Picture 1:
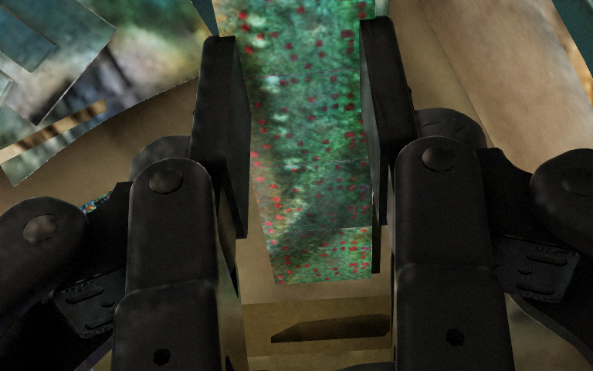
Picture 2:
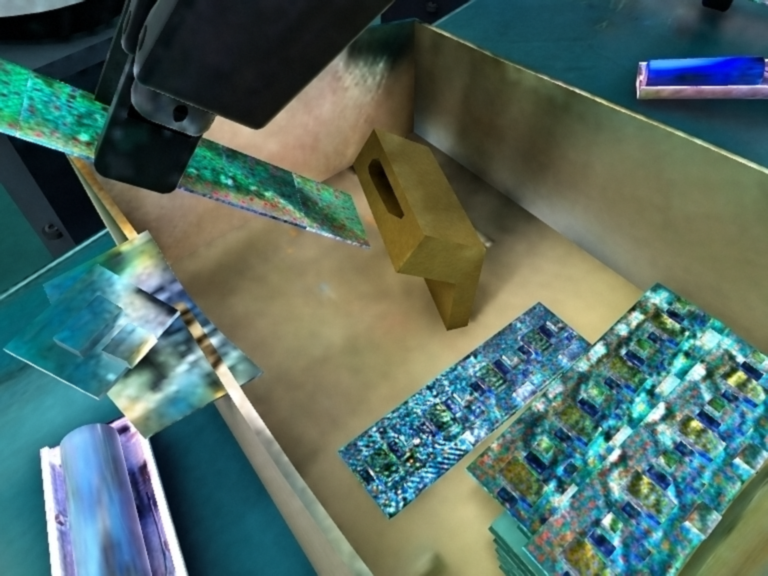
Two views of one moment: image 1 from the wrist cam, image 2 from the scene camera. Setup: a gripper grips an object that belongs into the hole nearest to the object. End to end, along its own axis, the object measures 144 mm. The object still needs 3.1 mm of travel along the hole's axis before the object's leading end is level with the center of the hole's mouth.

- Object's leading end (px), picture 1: [327, 276]
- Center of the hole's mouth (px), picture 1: [332, 328]
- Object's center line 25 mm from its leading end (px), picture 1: [323, 231]
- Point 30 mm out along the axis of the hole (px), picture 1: [326, 266]
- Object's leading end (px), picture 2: [356, 220]
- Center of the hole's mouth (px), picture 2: [384, 190]
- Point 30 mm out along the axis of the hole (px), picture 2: [315, 169]
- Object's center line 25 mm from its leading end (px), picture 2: [303, 202]
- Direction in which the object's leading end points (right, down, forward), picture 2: [0.76, 0.20, 0.62]
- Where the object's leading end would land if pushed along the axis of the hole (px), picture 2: [363, 222]
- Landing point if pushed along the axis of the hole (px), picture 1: [327, 282]
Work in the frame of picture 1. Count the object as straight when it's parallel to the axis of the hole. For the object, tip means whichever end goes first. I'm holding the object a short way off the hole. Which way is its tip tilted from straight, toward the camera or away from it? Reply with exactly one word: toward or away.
away
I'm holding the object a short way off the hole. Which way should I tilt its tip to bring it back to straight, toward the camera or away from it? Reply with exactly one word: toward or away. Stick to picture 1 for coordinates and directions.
toward
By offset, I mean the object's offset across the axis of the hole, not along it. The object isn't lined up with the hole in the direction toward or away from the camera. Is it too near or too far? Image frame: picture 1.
Too far
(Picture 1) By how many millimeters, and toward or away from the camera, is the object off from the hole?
17.3 mm away from the camera.
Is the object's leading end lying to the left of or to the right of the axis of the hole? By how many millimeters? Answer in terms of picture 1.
0.1 mm left
